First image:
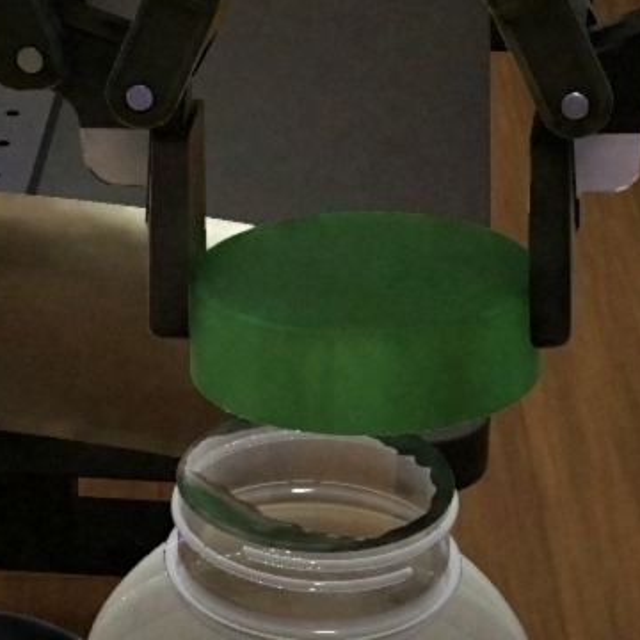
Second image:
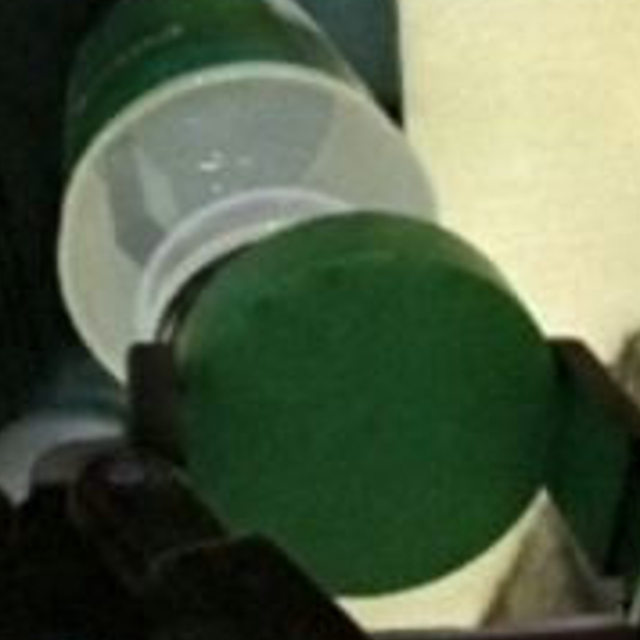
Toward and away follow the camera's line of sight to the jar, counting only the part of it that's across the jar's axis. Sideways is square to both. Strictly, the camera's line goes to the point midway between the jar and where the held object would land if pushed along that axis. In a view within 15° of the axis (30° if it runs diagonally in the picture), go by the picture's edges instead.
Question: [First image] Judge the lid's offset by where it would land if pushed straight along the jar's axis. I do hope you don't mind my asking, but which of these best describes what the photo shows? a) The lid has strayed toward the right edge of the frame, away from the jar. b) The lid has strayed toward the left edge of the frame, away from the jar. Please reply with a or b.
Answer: a

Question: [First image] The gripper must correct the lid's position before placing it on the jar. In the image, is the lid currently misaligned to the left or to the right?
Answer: To the right

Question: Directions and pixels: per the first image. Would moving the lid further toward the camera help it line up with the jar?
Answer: Yes

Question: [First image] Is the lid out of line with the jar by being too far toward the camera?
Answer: No

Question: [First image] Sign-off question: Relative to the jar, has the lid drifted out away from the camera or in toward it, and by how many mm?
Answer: Out away from the camera, 5.4 mm

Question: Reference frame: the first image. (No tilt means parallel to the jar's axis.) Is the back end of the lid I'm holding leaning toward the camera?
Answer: No.

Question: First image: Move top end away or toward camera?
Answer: toward

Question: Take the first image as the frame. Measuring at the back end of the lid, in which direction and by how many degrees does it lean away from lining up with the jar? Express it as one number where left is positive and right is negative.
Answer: +2.9°
